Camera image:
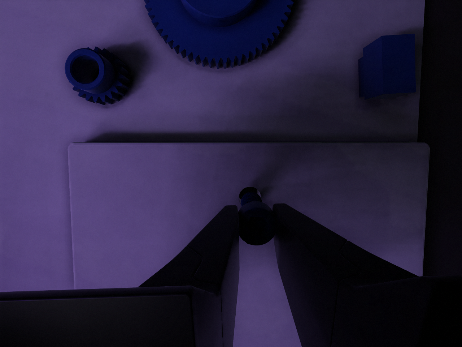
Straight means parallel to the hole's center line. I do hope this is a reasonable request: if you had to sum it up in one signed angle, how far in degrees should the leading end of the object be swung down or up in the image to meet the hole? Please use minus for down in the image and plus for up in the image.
-6°
